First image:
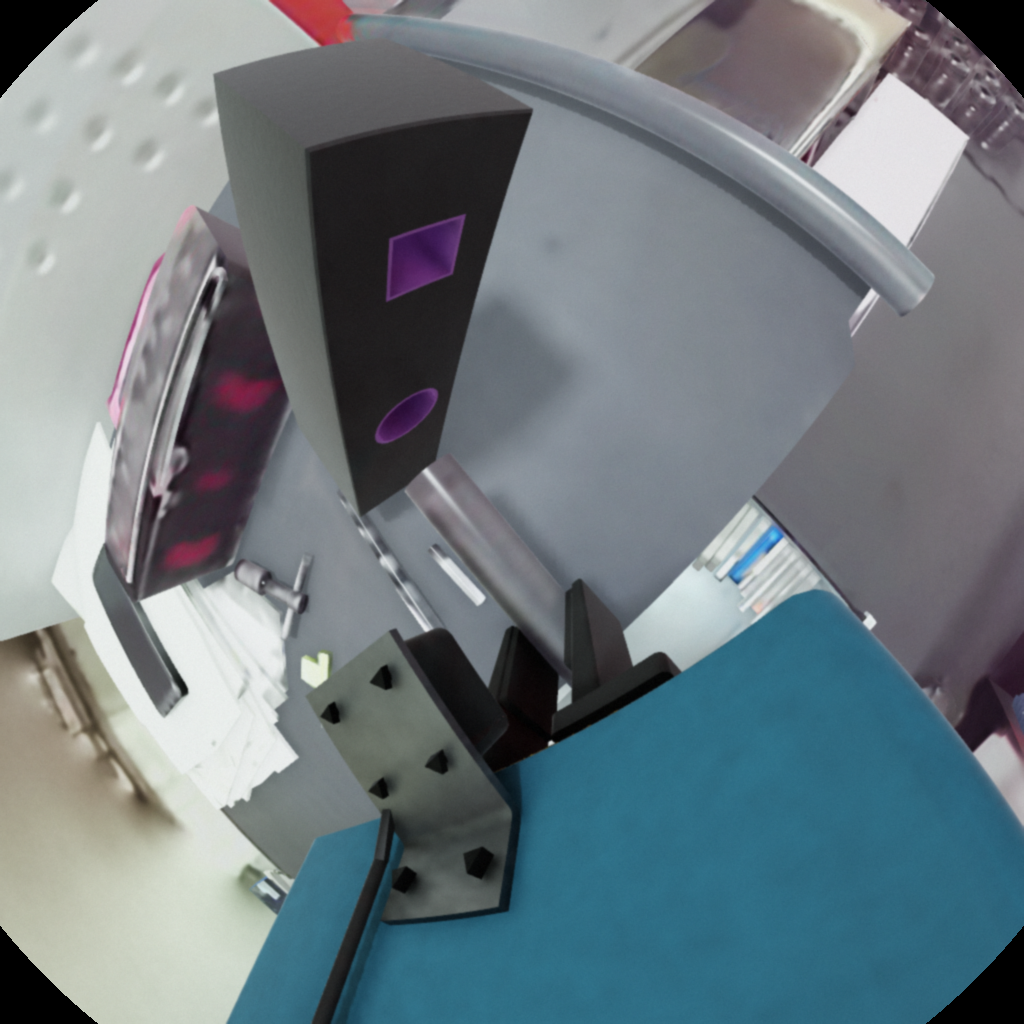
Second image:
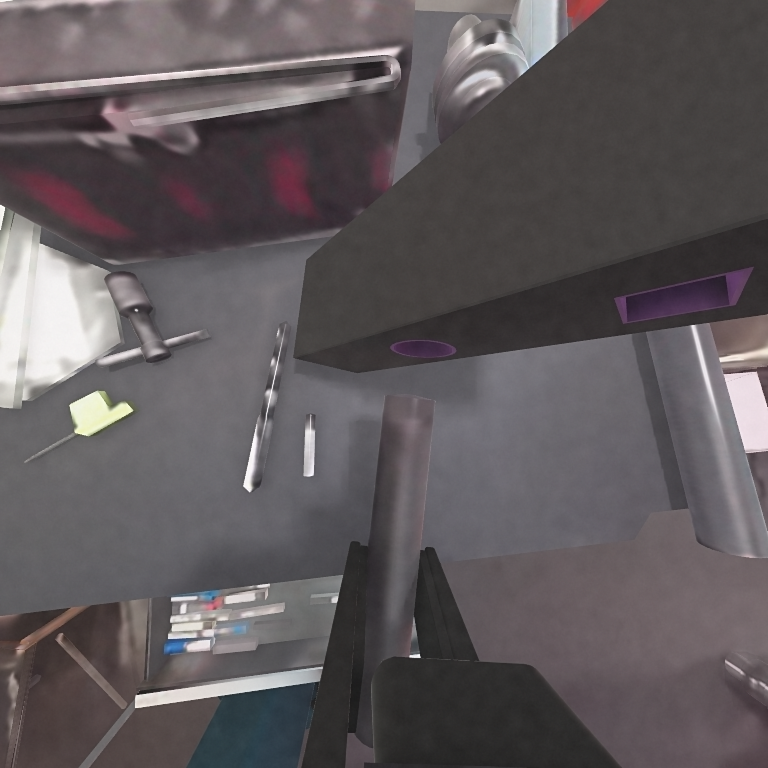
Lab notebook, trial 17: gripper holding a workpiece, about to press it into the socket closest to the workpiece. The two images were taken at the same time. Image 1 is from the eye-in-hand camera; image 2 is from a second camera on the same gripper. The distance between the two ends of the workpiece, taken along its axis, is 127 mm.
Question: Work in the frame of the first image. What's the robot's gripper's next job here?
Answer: Swing the workpiece's back end 6.4° toward the viewer, pivoting on its leading end. Shift the workpiece 0.6 cm to the right and 0.2 cm away from the viewer. Then push it straight in.
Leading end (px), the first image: (425, 469)
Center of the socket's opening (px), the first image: (407, 416)
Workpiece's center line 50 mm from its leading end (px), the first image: (518, 582)
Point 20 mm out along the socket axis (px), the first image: (439, 458)
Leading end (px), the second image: (410, 394)
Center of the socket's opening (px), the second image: (422, 349)
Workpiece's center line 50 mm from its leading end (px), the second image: (397, 518)
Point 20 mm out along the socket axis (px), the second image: (420, 395)
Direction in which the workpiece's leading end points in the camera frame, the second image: [0.11, -0.99, 0.04]
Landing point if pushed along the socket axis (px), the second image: (413, 345)
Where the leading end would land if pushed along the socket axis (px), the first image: (391, 425)
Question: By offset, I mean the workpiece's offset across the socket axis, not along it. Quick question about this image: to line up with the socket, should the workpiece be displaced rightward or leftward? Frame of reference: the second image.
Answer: It should be displaced rightward.
